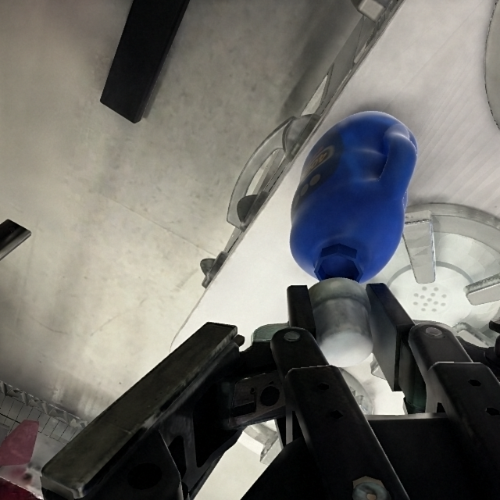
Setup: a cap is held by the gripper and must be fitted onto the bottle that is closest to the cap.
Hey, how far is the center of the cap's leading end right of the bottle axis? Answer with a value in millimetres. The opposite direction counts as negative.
+0.1
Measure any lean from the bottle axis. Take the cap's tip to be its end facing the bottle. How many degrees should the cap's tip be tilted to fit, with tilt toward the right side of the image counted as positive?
14°
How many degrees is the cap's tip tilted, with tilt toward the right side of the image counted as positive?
-14°
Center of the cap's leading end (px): (334, 301)
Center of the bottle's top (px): (338, 272)
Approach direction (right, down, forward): [0.24, -0.56, 0.79]
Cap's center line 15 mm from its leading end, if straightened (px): (330, 329)
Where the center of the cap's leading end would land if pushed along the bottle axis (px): (338, 273)
